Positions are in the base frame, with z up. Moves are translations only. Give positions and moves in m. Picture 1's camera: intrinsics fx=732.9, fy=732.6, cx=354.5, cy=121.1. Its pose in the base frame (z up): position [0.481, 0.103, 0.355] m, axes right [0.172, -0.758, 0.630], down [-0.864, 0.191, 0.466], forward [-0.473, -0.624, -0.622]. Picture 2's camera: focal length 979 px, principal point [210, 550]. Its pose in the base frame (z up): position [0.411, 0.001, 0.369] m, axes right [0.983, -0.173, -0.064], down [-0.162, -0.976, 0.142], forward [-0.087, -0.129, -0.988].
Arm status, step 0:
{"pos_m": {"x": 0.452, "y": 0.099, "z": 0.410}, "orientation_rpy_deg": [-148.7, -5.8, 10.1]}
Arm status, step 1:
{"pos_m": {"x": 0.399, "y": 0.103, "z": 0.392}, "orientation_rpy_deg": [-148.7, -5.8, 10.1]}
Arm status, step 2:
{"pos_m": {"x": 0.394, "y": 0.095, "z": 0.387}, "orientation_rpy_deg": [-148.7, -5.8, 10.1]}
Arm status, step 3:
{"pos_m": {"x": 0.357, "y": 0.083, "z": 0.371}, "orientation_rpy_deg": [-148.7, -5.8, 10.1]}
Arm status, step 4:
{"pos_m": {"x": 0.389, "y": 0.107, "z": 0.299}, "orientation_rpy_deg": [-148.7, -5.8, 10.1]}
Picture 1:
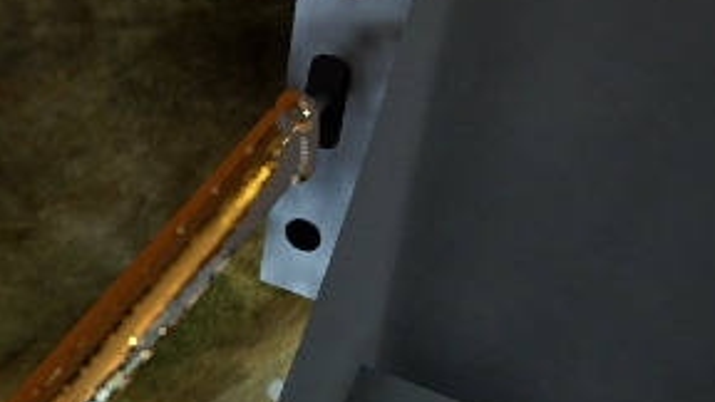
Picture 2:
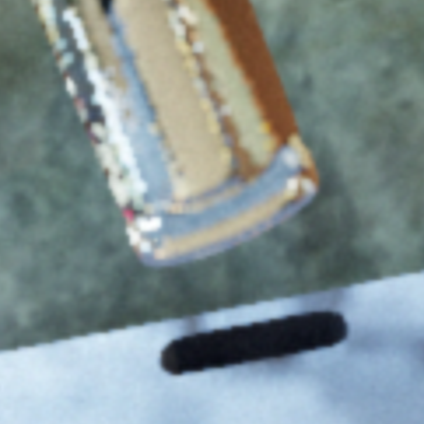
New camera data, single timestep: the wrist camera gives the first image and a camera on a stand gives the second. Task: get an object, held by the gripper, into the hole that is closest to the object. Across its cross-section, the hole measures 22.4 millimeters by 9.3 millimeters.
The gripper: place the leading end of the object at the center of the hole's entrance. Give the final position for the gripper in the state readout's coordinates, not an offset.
{"x": 0.389, "y": 0.097, "z": 0.292}
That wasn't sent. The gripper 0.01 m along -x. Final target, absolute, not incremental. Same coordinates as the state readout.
{"x": 0.379, "y": 0.107, "z": 0.299}
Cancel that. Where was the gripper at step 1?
{"x": 0.399, "y": 0.103, "z": 0.392}
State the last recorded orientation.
[-148.7, -5.8, 10.1]
